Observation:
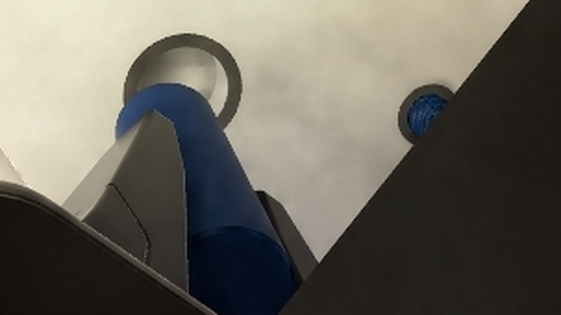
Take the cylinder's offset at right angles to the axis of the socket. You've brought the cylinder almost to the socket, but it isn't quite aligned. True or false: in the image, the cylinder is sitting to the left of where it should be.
True

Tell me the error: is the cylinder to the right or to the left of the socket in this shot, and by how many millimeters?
To the left, 8.0 millimeters

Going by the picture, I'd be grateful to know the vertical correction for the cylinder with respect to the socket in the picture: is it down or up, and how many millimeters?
Down, 1.7 mm

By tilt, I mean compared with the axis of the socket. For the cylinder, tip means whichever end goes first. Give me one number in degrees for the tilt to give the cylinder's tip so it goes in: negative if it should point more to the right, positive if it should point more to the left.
+4°

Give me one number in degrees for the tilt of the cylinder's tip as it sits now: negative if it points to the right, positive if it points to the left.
-4°

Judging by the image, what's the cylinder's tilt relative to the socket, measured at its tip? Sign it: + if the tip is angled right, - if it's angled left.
4°
